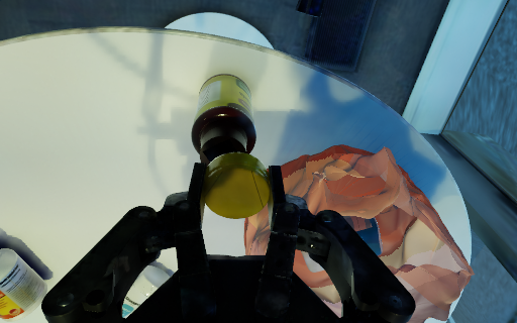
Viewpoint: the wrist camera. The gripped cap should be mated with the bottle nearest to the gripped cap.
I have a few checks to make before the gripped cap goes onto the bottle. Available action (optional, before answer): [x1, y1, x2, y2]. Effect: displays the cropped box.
[180, 120, 290, 230]
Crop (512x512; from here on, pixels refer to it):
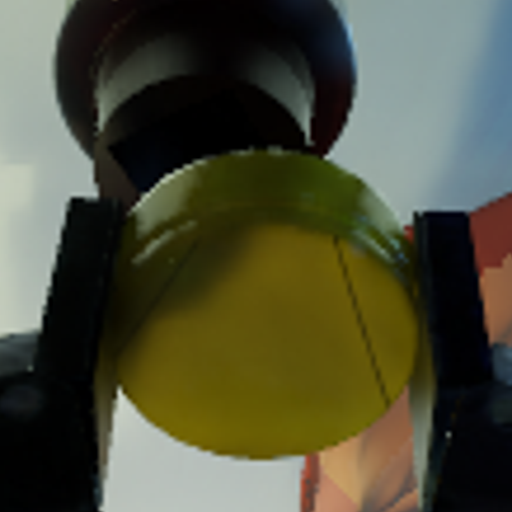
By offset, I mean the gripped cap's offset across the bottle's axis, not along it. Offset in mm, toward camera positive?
1.7 mm
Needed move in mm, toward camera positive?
-1.7 mm
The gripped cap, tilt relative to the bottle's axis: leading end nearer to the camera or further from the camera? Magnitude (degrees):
1 degree nearer
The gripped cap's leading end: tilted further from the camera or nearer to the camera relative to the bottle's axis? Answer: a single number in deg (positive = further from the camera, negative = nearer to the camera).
-1
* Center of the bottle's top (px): (203, 170)
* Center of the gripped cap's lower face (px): (264, 273)
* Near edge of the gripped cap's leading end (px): (266, 148)
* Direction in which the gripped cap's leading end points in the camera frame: [-0.06, -0.57, 0.82]
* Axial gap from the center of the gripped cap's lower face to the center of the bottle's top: 28.2 mm
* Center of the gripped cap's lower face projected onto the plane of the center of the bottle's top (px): (261, 160)
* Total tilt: 1 degree
